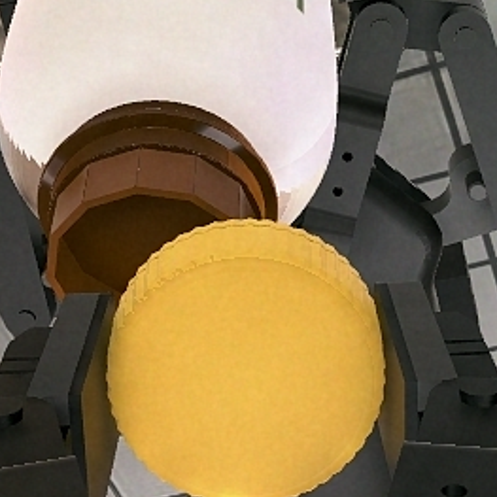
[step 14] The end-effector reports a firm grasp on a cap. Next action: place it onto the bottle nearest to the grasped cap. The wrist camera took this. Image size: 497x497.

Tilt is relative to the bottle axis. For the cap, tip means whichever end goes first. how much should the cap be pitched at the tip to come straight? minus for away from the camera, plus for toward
+22°
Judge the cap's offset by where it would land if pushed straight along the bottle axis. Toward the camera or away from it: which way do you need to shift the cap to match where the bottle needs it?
Away
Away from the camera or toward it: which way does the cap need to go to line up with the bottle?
away
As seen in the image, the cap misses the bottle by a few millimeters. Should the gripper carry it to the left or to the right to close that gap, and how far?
To the left, 15 mm
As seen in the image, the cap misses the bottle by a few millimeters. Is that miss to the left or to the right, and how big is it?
To the right, 15 mm
